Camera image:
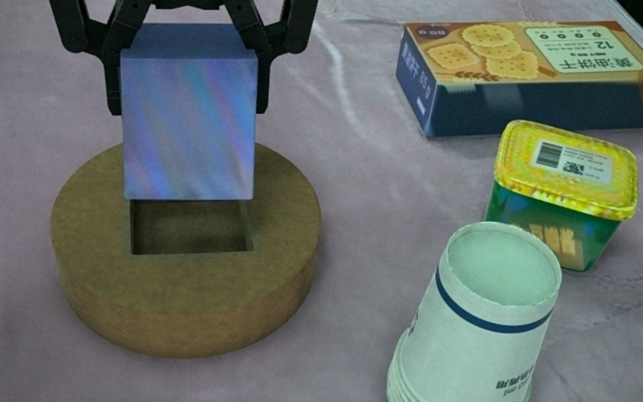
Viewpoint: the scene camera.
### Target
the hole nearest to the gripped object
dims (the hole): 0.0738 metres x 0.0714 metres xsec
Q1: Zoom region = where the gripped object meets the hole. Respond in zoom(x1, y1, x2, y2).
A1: zoom(20, 0, 390, 370)
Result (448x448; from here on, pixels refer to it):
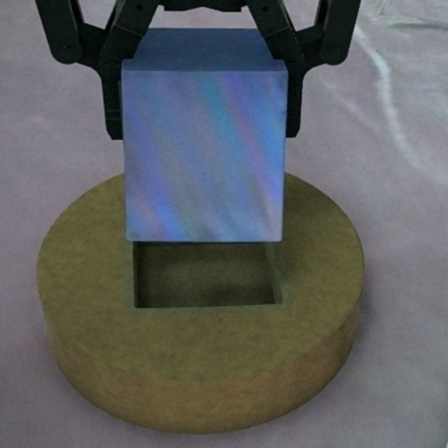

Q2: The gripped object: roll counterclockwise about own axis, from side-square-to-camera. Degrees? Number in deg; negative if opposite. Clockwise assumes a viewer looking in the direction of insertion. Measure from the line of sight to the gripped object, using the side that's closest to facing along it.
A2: -2

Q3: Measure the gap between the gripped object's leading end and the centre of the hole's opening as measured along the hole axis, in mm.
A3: 33.8 mm

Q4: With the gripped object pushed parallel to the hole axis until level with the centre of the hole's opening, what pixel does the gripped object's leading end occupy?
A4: (206, 259)

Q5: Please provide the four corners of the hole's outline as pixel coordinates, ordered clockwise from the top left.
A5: (133, 208), (269, 204), (282, 303), (130, 311)

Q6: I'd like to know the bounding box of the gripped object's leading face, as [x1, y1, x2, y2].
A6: [122, 176, 282, 244]

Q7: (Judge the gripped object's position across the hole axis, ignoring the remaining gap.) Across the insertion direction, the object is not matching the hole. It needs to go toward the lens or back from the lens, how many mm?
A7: Back from the lens, 4.0 mm.

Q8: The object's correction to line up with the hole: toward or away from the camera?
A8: Away

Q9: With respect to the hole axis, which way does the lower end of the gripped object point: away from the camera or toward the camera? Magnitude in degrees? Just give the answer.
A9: toward, 14°

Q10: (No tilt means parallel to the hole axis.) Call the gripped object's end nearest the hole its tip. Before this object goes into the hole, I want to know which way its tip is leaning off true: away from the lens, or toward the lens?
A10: Toward the lens

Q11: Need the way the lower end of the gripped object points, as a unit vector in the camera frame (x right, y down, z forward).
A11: [-0.06, 0.88, 0.47]

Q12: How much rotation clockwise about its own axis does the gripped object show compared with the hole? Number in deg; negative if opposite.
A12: 3

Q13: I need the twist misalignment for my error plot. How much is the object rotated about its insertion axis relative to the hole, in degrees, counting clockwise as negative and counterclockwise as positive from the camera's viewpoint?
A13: -3°

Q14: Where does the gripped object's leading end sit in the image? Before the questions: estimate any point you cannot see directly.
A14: (204, 207)

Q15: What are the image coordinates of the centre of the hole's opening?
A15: (205, 254)

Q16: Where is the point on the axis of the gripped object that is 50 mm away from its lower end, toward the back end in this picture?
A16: (202, 106)
